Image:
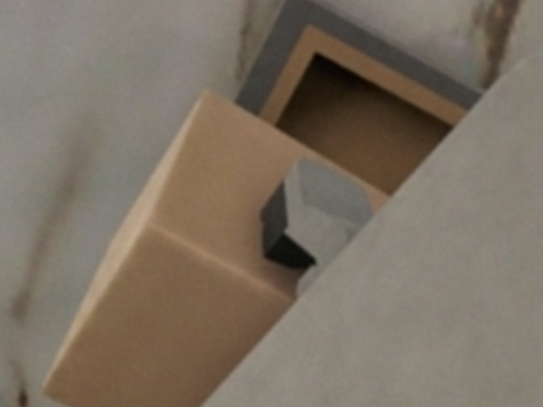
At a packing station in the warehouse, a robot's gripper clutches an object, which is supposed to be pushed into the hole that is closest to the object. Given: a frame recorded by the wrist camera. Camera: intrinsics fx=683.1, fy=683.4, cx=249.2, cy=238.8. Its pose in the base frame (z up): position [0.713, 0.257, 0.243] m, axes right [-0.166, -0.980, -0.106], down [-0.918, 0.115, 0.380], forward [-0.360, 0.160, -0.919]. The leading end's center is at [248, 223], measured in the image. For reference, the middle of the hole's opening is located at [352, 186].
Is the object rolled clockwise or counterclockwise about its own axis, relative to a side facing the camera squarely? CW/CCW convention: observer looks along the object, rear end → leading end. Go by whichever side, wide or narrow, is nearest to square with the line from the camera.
clockwise

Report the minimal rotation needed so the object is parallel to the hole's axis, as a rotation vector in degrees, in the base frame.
[4, 14, 0]

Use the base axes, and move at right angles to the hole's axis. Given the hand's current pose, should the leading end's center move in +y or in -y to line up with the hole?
-y

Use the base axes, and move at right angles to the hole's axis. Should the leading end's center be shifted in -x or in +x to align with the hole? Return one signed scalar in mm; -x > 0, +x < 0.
+3

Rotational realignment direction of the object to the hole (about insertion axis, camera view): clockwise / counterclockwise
counterclockwise

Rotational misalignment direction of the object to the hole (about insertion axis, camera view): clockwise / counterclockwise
clockwise

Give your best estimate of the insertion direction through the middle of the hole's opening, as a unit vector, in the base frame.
[0.00, 0.00, -1.00]

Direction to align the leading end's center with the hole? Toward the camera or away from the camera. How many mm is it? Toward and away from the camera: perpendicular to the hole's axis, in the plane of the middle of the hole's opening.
4 mm toward

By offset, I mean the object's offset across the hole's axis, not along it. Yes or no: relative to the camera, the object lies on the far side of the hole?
Yes

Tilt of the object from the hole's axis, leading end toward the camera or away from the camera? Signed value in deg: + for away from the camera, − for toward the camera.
-15

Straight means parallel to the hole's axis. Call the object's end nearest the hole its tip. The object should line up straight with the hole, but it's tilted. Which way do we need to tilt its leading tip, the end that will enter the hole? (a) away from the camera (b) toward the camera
a

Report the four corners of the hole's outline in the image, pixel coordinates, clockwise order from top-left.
[314, 49], [493, 147], [385, 306], [222, 222]

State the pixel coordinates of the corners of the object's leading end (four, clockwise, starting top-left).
[206, 84], [400, 201], [280, 330], [111, 241]

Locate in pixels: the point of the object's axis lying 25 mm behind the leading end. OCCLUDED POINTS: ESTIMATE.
[235, 280]

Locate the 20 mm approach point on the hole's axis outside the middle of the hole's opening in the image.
[354, 208]

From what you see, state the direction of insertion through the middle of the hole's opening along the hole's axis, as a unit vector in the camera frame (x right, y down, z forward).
[0.11, -0.38, 0.92]

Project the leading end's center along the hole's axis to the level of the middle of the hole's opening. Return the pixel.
[258, 189]

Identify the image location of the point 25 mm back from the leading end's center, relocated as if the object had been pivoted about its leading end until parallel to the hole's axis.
[237, 259]
